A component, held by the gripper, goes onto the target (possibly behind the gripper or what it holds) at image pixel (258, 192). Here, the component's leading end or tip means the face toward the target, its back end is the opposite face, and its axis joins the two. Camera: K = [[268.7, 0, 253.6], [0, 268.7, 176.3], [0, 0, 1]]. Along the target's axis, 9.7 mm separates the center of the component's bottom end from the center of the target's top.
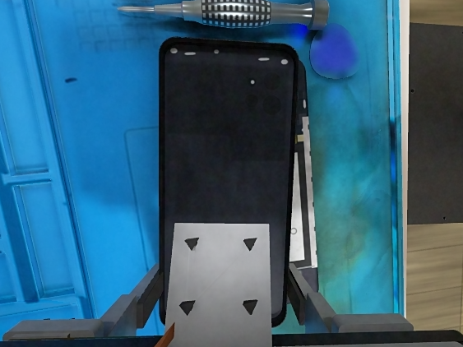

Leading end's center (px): (227, 190)
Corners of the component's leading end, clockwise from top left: (167, 46), (292, 54), (280, 315), (166, 316)
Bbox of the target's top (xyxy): [182, 55, 320, 317]
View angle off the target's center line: 14°
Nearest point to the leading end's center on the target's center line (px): (260, 195)
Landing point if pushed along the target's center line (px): (226, 187)
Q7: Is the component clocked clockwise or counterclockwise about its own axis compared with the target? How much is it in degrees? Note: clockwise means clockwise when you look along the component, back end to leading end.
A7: 7° clockwise
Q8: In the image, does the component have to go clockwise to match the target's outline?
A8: No.
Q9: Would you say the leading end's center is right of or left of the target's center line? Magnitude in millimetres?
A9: 19.9 mm left
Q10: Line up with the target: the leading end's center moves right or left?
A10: Right
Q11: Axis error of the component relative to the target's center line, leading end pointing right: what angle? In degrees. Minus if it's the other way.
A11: 4
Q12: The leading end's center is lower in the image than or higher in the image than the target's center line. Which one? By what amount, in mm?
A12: 3.9 mm higher
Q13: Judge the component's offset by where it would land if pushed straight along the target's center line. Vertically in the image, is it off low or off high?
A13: High
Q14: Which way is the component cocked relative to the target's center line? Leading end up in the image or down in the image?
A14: Down
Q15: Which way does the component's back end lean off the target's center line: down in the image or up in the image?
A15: Up
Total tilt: 4°
